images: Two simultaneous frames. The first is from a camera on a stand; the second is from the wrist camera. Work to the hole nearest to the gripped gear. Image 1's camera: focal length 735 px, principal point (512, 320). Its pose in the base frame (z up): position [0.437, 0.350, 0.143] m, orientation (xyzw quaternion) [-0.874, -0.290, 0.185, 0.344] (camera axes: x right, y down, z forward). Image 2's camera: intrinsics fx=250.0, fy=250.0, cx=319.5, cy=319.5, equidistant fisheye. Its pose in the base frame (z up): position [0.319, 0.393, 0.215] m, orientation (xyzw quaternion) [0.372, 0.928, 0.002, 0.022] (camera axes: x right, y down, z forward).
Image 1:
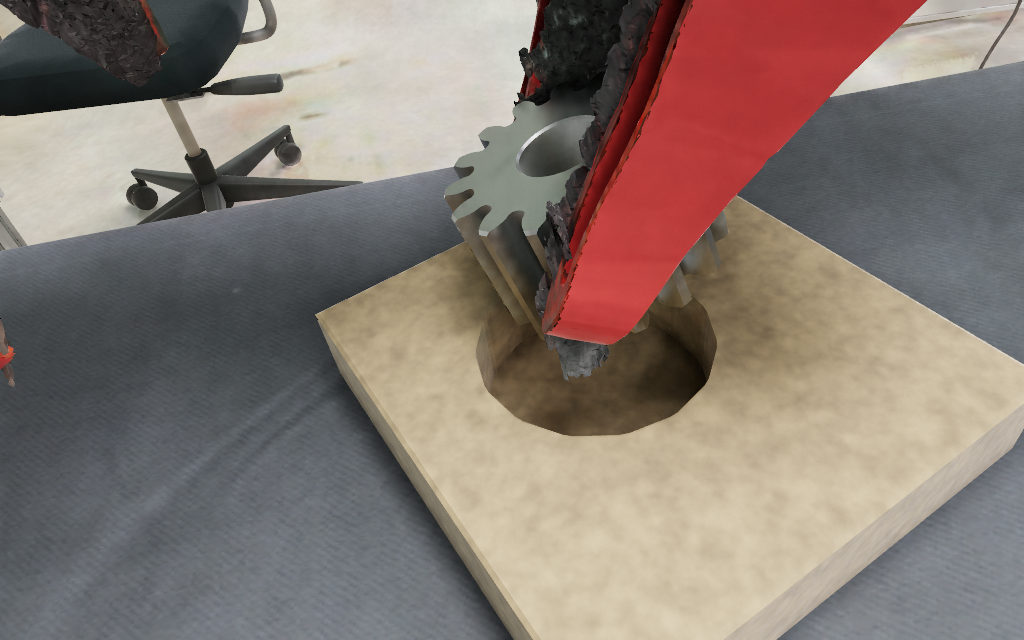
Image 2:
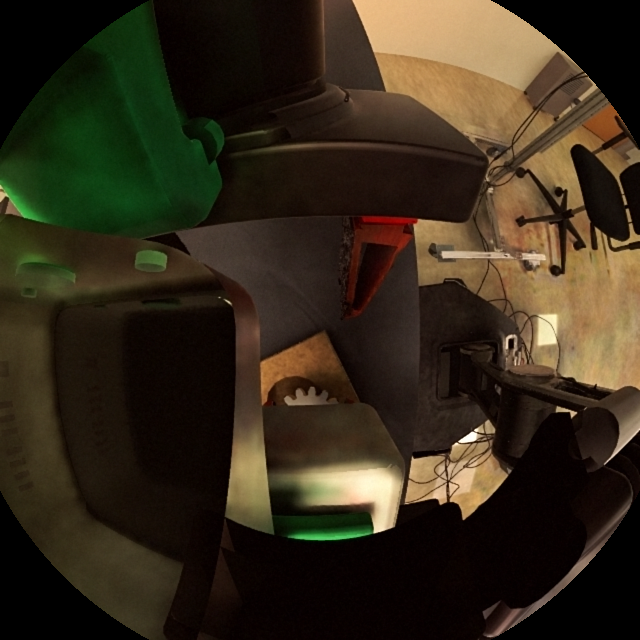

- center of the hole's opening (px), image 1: (593, 339)
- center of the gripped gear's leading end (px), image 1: (611, 257)
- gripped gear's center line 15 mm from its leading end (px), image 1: (582, 194)
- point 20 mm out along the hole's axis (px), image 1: (587, 253)
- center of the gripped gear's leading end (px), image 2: (310, 417)
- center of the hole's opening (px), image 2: (295, 404)
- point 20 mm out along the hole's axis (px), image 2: (291, 415)
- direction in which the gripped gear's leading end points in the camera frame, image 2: [-0.01, 0.27, 0.96]
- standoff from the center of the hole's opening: 0.0088 m
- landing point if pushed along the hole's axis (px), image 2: (311, 412)
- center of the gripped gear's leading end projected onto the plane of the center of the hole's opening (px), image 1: (612, 292)
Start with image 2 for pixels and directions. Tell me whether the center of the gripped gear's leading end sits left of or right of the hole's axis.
right
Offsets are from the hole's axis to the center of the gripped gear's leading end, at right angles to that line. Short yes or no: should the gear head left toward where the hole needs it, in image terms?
Yes
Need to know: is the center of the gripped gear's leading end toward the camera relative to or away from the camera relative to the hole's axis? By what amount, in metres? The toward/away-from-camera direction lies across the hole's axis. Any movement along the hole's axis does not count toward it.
0.0027 m away
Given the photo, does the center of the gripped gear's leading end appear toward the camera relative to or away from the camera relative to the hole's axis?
away
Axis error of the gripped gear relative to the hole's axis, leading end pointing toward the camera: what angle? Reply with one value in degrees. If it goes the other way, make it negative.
-16.9
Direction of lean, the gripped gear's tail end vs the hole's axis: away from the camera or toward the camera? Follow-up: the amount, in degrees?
16.9° toward
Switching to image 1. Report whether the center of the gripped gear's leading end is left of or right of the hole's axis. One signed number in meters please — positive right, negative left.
0.0039
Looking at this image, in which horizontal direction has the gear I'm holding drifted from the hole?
To the right.
